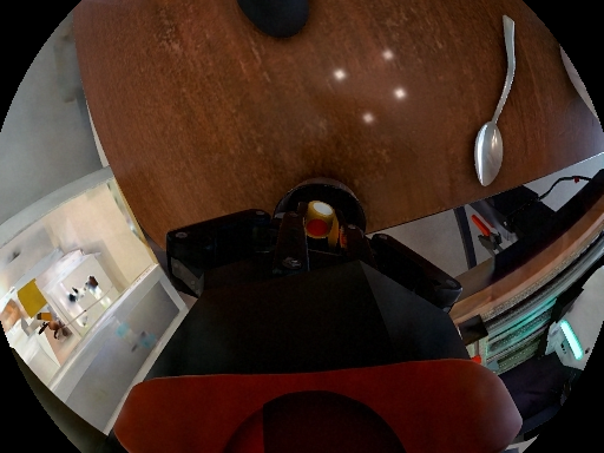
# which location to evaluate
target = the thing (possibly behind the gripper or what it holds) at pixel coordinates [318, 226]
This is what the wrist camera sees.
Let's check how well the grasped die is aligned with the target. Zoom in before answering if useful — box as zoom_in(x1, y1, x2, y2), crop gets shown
zoom_in(210, 100, 430, 320)
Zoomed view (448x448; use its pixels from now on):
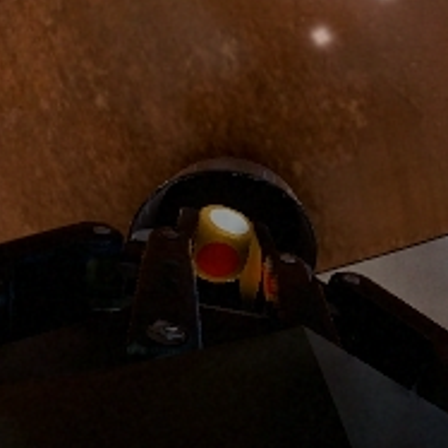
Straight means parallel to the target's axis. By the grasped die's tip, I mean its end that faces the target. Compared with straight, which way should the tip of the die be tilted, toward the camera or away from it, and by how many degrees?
Away from the camera, 5.1°
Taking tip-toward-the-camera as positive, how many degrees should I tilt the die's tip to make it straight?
-5.1 degrees
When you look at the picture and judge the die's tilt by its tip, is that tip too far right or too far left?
The tip is too far left.
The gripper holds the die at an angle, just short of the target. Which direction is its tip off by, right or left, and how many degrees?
Left, 4.9 degrees
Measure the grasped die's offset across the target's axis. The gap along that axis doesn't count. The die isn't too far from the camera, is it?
No, it isn't.
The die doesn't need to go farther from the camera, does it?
Yes, it does.
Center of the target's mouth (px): (220, 258)
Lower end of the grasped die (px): (220, 228)
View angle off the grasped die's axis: 30.7 deg
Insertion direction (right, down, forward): [0.17, -0.47, 0.86]
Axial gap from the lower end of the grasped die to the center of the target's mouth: 14 mm
